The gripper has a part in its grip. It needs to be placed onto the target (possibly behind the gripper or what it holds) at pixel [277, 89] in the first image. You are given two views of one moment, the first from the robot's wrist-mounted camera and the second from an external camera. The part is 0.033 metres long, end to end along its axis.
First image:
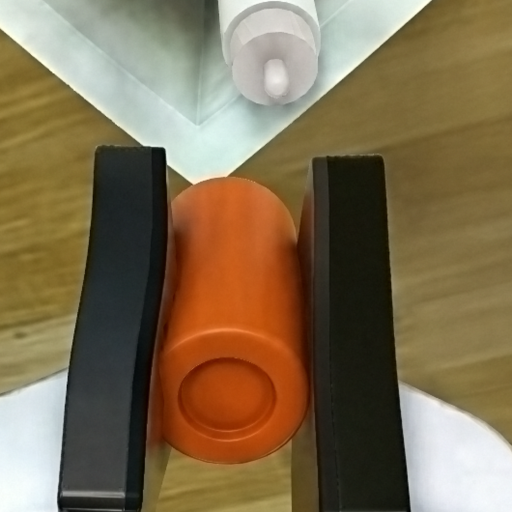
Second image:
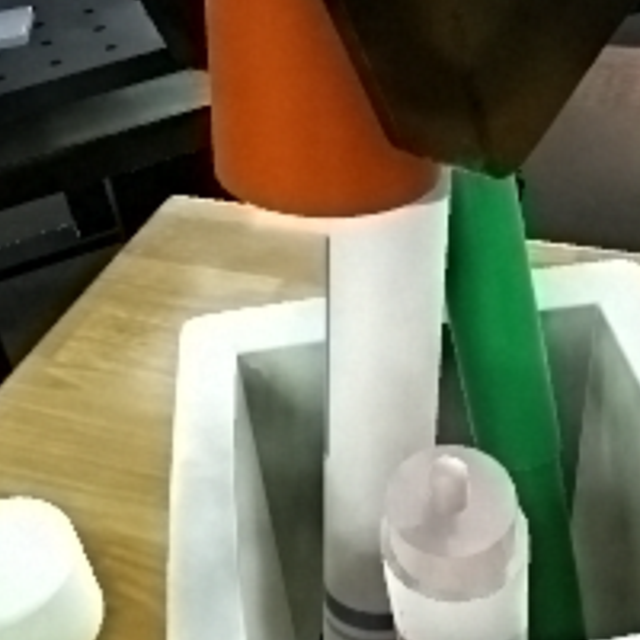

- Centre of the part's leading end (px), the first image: (226, 239)
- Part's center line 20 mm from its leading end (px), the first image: (226, 326)
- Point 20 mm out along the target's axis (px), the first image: (281, 164)
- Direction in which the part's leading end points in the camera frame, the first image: [0.02, -0.45, 0.89]
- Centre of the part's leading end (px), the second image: (328, 168)
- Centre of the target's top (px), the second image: (447, 463)
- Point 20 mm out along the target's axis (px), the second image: (441, 284)
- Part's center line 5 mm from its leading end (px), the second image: (329, 99)
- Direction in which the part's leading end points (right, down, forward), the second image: [0.01, 0.84, 0.55]
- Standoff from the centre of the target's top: 30.3 mm
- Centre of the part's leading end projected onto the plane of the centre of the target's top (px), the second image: (362, 460)
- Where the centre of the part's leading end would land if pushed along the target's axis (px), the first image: (229, 115)
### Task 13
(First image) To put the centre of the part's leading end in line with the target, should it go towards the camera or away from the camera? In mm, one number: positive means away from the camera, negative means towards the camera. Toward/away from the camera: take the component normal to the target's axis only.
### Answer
-3.9
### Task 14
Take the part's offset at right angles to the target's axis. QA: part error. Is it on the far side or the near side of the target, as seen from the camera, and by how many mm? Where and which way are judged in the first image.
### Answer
Far side, 3.9 mm
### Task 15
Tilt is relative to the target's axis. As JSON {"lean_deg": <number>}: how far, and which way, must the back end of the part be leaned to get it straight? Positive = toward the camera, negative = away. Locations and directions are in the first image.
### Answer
{"lean_deg": -9.0}
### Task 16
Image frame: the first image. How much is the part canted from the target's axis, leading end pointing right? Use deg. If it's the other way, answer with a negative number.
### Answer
-1.0
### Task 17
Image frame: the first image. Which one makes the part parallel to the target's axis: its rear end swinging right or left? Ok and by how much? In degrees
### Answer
1.0 degrees left
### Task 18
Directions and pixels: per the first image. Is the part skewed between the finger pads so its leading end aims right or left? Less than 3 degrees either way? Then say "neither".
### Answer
neither
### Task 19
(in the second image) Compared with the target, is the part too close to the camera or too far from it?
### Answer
Too far
